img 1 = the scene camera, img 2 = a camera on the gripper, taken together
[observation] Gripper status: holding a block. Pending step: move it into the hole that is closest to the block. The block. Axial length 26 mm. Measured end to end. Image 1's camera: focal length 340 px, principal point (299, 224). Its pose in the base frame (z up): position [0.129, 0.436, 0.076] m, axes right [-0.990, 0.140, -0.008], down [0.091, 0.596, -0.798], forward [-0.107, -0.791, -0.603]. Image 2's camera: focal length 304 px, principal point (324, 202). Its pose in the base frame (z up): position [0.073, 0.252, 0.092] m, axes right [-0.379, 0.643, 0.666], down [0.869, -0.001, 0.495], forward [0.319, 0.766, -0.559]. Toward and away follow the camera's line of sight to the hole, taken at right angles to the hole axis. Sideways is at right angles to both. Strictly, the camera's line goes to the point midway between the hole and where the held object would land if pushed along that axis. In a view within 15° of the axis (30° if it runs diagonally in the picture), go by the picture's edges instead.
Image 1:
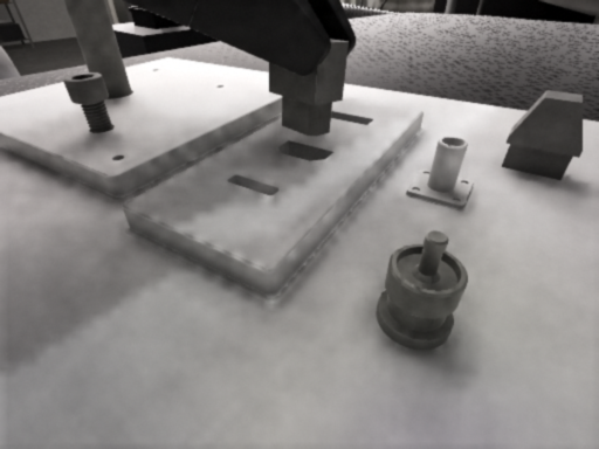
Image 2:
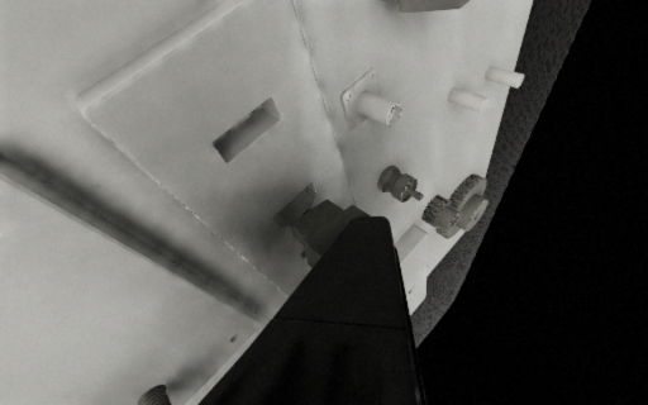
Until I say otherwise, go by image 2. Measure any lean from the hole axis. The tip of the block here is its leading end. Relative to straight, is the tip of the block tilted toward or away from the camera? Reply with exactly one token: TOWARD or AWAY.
AWAY

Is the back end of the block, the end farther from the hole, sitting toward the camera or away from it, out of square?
Toward the camera
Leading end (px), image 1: (303, 128)
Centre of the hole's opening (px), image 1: (303, 150)
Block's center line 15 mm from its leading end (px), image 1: (305, 79)
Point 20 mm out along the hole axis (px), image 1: (303, 90)
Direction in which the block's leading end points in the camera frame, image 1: [-0.04, 0.84, 0.55]
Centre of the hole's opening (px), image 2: (297, 207)
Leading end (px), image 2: (310, 219)
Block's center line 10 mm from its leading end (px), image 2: (330, 233)
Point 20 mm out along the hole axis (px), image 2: (335, 239)
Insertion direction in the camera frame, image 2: [-0.67, -0.49, 0.56]
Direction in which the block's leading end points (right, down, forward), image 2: [-0.65, -0.44, 0.62]
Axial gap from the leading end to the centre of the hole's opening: 8 mm
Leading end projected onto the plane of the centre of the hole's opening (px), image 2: (296, 207)
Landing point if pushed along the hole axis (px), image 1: (303, 150)

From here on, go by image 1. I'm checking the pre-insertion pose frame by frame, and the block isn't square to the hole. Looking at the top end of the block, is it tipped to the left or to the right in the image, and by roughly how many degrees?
To the right, about 3°

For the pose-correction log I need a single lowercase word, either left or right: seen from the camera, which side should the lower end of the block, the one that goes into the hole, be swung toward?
right
